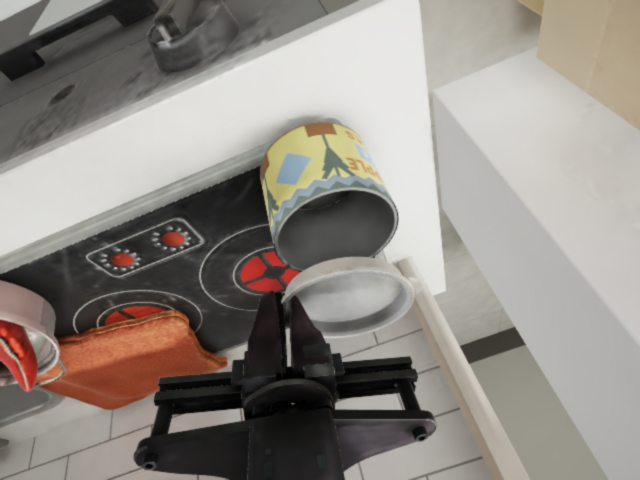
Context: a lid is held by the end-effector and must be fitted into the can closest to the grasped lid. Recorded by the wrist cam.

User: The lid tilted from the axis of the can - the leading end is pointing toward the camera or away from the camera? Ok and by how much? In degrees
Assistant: 0 degrees
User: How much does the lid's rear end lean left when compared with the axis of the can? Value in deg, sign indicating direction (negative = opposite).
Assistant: +7
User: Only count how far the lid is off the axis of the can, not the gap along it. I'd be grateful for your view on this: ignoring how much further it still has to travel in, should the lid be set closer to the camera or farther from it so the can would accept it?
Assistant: closer
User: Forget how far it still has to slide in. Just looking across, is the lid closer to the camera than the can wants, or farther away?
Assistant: farther away
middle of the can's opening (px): [337, 235]
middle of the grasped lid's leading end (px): [344, 291]
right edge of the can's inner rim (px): [394, 217]
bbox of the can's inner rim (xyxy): [278, 190, 394, 271]
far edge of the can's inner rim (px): [347, 267]
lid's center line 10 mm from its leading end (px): [347, 309]
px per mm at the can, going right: 2.0
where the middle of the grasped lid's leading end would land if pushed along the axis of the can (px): [333, 257]
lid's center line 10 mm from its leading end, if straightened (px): [349, 308]
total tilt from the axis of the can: 7 degrees
